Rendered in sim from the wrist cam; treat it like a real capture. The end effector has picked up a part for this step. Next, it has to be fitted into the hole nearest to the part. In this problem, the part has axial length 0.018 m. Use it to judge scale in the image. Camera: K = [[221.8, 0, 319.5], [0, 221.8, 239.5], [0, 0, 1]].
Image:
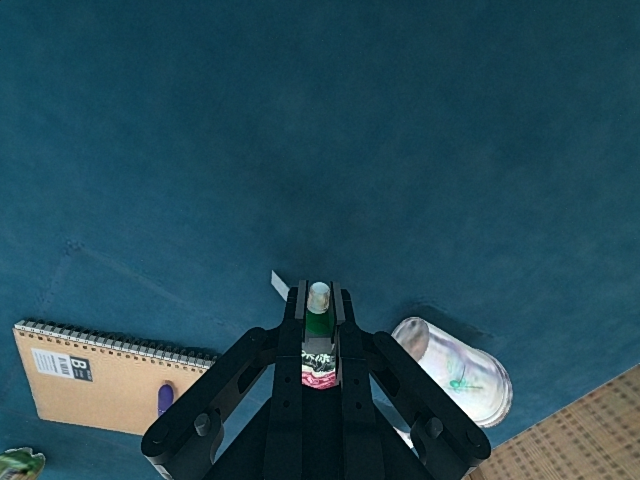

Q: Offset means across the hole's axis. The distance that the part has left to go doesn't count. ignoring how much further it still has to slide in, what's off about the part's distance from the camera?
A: it's too far
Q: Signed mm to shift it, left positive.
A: -3.0 mm
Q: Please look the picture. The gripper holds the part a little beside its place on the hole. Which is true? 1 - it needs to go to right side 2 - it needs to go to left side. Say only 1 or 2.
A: 1
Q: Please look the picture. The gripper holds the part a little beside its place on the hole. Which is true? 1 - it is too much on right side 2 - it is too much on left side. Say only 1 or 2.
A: 2
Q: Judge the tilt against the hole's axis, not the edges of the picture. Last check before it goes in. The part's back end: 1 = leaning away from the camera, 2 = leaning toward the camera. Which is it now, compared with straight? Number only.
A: 2
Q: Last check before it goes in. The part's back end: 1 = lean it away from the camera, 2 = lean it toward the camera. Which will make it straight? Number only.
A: 1
